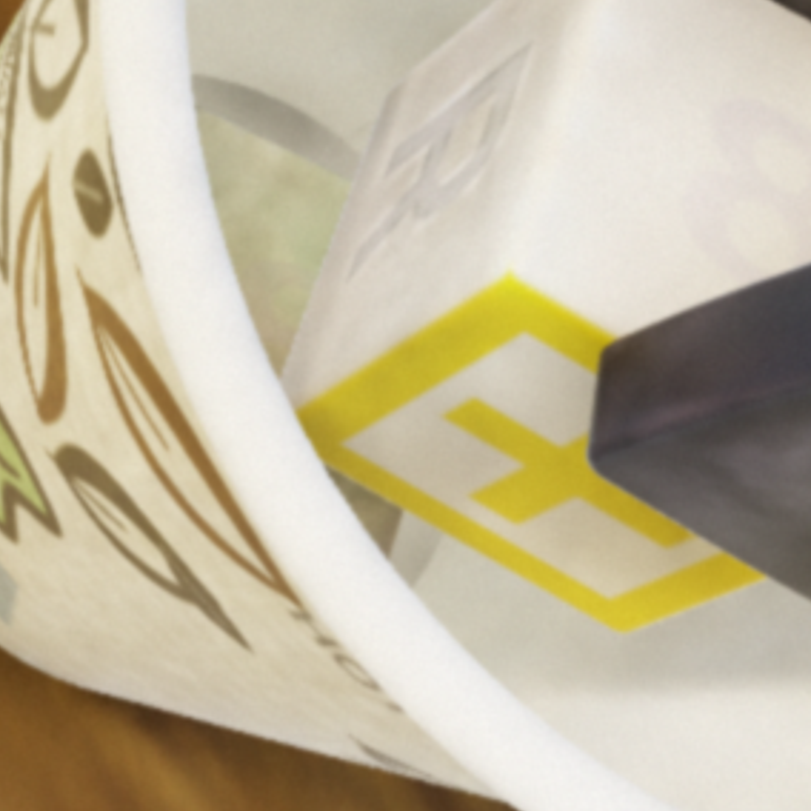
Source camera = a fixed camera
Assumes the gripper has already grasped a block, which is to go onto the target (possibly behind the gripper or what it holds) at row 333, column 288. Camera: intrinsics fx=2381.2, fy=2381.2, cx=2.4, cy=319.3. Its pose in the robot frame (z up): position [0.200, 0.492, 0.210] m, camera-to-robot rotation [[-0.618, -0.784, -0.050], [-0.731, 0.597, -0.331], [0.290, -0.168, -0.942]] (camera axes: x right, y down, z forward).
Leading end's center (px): (499, 358)
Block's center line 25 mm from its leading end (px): (734, 218)
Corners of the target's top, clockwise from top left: (186, 93), (498, 244), (390, 574), (61, 428)
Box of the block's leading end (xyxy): [255, 87, 716, 643]
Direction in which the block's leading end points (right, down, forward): [-0.38, 0.35, 0.86]
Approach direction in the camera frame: [-0.29, 0.17, 0.94]
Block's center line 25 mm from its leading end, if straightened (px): (707, 292)
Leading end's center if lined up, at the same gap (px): (476, 257)
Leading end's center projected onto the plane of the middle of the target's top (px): (307, 418)

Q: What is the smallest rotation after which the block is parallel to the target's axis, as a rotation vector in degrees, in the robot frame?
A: [-12, -5, 0]

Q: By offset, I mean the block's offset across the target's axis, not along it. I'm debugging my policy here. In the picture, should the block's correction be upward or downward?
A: Upward

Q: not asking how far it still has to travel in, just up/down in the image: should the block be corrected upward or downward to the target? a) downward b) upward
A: b

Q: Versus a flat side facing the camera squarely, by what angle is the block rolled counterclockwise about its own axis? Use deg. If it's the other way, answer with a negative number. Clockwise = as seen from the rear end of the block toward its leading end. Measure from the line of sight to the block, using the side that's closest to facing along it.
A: 34

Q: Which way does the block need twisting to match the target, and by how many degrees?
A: Counterclockwise, 5°

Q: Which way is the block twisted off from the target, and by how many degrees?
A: Clockwise, 5°

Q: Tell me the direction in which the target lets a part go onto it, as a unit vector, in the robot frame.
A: [0.00, 0.00, -1.00]

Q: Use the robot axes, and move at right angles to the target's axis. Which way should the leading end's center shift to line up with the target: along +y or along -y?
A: -y

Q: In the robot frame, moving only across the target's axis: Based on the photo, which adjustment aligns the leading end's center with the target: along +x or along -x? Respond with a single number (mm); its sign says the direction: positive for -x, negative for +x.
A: -6.3

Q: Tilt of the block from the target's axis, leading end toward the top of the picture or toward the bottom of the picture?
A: Down

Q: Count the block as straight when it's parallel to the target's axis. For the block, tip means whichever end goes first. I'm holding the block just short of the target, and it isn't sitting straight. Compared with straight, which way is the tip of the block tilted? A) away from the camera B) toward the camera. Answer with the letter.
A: B

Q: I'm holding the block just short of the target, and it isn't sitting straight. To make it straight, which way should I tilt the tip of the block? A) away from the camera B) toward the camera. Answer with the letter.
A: A
